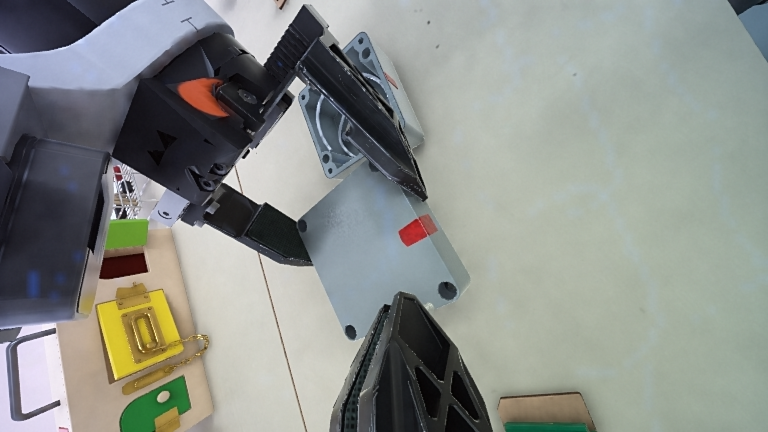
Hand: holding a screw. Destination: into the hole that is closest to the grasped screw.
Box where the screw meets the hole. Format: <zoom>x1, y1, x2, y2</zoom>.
<zoom>380, 260, 480, 360</zoom>
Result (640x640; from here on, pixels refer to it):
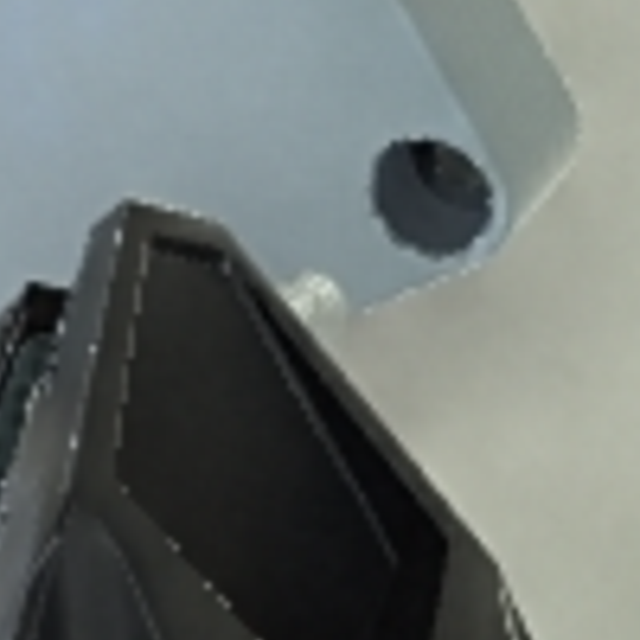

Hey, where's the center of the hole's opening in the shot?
(429, 198)

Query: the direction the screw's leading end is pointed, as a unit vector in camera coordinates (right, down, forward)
[0.63, 0.00, 0.78]

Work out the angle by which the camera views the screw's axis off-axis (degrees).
34°

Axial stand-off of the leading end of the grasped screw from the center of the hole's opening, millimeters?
20.6 mm

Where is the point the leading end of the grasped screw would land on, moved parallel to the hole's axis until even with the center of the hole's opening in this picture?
(422, 193)

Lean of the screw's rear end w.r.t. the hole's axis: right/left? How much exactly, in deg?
Can't tell exactly from this view: somewhere between 26° left and 24° right. I'd look again from closer, or from another side.

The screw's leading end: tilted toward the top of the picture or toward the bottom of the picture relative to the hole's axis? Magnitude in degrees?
Hard to tell from this view: somewhere between 37° up and 14° down. I'd look again from closer, or from another side.

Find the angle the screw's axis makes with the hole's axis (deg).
9°
